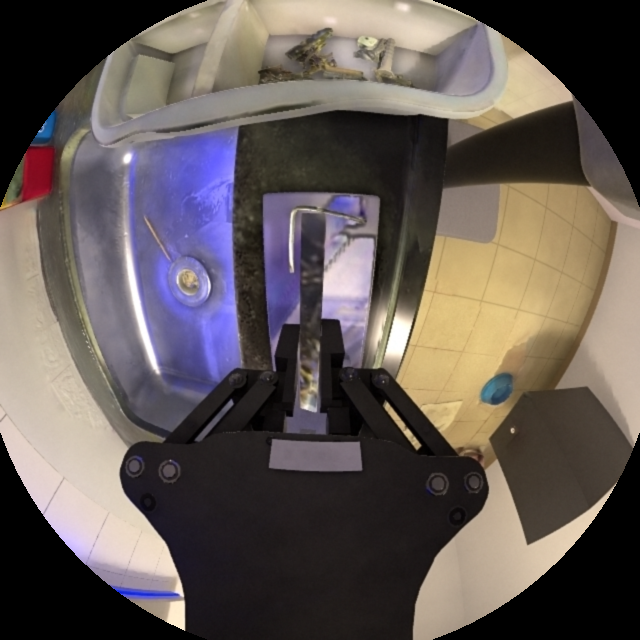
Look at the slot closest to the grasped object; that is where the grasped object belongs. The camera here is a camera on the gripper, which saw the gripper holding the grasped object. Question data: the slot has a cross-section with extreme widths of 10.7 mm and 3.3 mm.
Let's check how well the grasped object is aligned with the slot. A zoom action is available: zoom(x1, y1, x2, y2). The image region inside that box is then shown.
zoom(260, 340, 370, 450)
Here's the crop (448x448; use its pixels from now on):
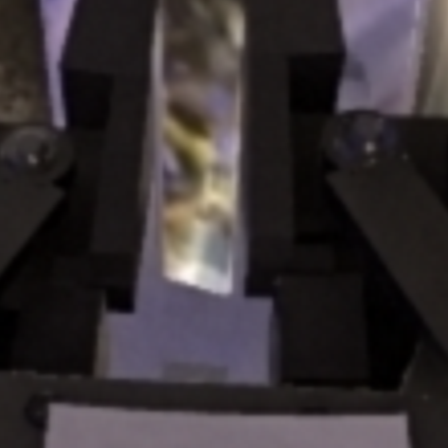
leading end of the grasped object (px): [197, 283]
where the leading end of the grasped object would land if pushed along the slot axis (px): [203, 403]
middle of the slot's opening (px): [193, 371]
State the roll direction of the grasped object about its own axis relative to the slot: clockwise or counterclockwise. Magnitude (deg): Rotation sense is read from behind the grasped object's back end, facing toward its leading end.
clockwise, 14 degrees
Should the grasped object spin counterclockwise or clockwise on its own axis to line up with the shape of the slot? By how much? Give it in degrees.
counterclockwise, 14 degrees
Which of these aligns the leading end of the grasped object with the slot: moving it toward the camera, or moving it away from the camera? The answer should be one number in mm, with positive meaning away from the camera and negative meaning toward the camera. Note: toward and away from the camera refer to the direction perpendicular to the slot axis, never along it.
6.1
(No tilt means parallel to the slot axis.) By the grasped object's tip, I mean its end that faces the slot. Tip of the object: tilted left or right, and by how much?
Left by 2°
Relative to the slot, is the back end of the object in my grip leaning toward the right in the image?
Yes
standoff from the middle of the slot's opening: 28.2 mm
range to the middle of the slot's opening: 15.1 cm
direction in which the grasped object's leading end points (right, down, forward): [-0.04, 0.89, 0.46]
